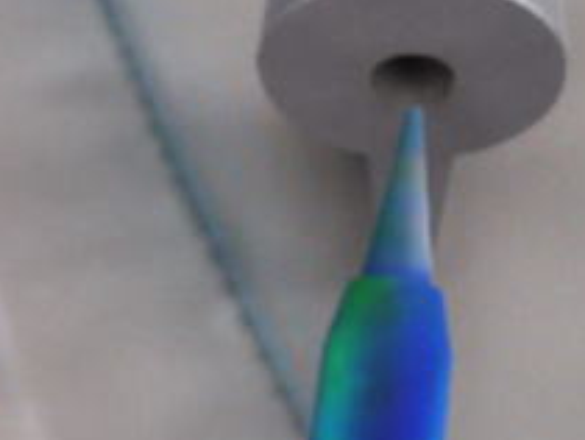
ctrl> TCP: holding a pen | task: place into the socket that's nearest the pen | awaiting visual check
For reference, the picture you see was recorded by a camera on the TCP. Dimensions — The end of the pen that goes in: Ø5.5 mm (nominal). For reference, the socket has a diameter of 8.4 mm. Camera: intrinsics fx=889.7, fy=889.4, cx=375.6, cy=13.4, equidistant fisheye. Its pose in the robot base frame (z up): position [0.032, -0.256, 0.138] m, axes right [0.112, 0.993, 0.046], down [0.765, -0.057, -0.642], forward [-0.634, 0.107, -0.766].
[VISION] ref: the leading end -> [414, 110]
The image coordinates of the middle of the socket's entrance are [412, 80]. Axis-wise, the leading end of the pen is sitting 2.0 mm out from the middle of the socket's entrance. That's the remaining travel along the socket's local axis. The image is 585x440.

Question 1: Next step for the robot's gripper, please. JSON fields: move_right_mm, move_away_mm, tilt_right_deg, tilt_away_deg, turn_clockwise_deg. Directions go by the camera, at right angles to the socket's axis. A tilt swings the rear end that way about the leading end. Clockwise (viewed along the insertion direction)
{"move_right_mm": -0.2, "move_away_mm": -2.3, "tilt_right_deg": 5, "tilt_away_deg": -5, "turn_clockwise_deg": 0}
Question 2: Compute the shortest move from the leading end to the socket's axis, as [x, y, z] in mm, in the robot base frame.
[-0.1, -0.3, 2.3]
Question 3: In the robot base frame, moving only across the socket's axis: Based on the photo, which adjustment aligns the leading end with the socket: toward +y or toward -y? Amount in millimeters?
0.3 mm -y
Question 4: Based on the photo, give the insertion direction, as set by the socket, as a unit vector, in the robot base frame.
[-0.99, 0.15, 0.00]
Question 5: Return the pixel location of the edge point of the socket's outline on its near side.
[413, 54]
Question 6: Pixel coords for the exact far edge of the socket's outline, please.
[412, 105]
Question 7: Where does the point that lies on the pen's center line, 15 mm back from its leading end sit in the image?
[398, 254]
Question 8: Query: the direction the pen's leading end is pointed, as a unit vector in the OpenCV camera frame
[0.11, -0.82, 0.56]
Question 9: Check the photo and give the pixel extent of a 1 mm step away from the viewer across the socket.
6.0
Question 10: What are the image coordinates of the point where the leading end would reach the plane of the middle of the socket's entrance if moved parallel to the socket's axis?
[414, 94]
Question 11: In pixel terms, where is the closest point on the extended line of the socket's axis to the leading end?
[412, 97]
